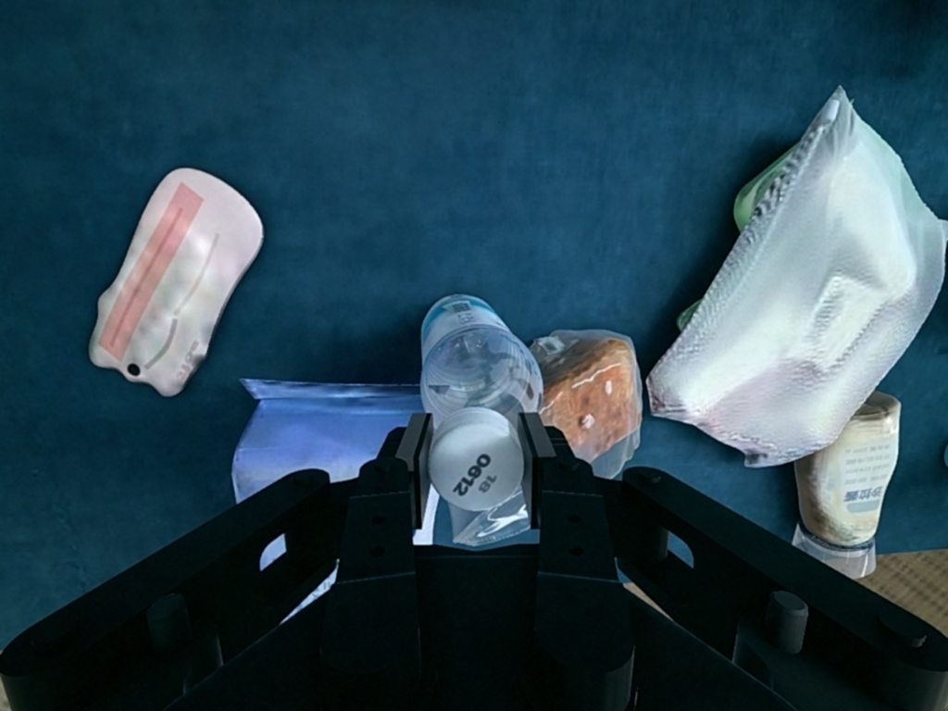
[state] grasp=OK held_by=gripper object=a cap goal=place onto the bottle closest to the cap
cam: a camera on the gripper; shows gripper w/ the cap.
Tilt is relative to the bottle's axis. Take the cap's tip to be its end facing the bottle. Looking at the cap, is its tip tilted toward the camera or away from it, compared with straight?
away

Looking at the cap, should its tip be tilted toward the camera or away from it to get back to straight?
toward

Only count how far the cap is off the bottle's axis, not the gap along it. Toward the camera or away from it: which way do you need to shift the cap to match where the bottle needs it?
Away

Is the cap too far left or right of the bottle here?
left

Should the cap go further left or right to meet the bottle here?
right

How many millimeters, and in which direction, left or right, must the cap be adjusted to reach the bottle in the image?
9.6 mm, right

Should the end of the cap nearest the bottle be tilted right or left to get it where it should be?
left

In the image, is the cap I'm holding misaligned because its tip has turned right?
Yes
